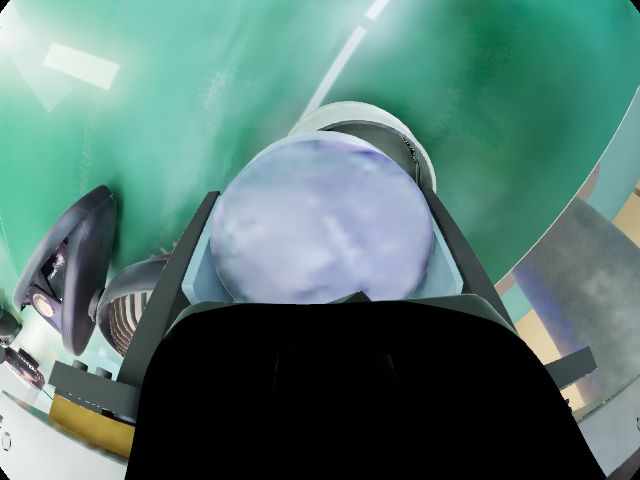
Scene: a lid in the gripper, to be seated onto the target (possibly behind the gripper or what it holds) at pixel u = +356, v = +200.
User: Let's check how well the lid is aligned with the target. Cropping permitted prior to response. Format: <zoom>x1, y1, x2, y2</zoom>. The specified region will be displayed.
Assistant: <zoom>200, 30, 550, 380</zoom>
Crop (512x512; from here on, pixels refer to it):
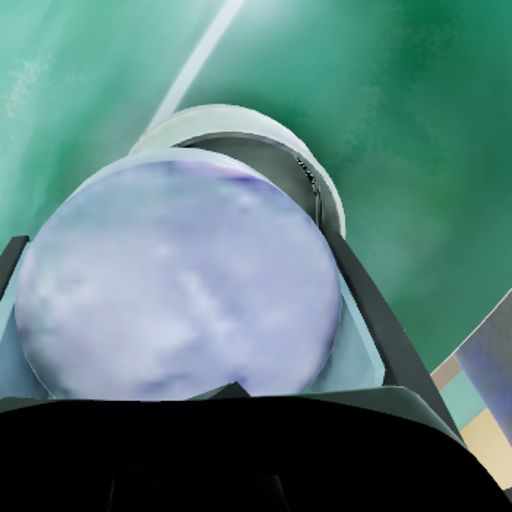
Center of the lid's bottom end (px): x=177, y=287
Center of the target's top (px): x=229, y=249
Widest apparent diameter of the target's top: 241 px
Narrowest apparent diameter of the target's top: 217 px
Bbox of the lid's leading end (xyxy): [42, 148, 310, 391]
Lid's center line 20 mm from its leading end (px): x=180, y=337
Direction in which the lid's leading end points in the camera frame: [-0.02, -0.49, 0.87]
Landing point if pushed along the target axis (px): x=177, y=270
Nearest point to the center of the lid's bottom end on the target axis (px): x=233, y=264
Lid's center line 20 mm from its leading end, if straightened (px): x=177, y=344

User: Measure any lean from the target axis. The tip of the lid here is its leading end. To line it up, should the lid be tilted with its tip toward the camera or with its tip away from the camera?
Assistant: Tilt it 4.4° with its tip toward the camera.

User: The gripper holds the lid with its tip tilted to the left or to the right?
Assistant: The tip is tilted to the left.

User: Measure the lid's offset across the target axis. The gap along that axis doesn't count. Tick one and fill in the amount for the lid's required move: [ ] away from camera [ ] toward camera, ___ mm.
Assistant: Toward camera, 4 mm

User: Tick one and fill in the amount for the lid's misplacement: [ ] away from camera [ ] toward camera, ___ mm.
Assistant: Away from camera, 4 mm
